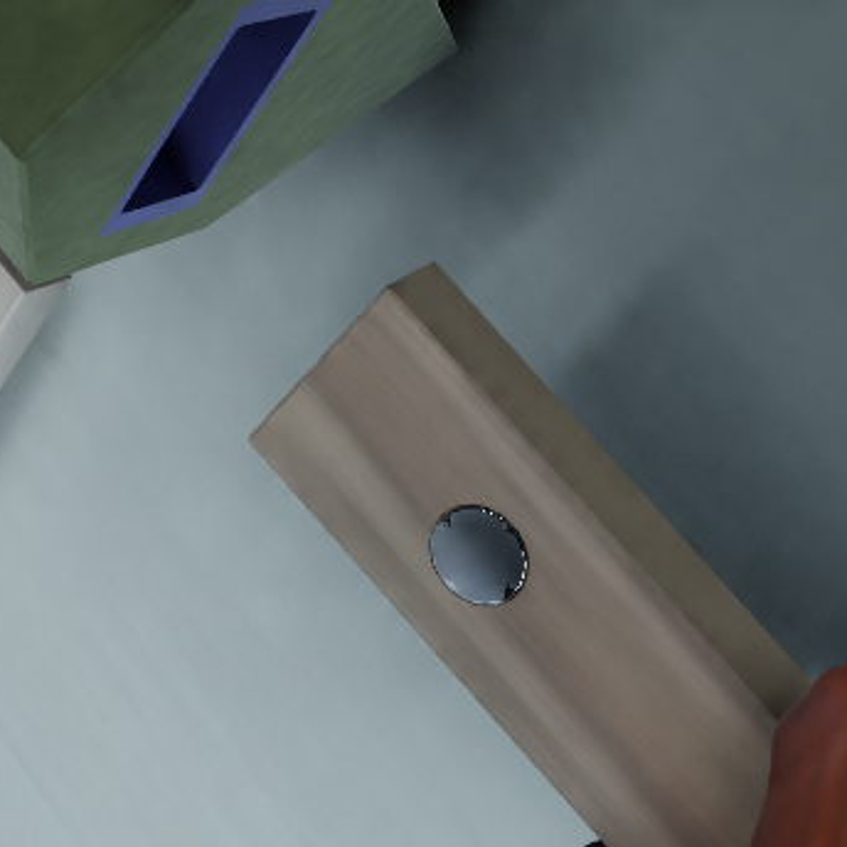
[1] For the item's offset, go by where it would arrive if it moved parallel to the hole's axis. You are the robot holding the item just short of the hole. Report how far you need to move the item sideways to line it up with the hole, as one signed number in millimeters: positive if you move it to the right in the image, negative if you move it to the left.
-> +4.1 mm

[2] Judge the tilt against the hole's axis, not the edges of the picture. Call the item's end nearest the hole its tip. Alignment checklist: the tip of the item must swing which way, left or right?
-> right

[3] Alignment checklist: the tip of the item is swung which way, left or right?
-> left

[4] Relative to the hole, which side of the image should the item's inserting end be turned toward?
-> Right

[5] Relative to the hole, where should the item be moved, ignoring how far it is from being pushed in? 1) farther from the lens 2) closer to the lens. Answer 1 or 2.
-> 2

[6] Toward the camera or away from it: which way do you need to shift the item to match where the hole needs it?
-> Toward

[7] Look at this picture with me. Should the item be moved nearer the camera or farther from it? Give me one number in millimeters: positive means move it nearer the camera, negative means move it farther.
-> +6.4 mm

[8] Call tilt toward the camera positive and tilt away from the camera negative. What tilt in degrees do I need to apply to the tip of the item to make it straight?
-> -6°
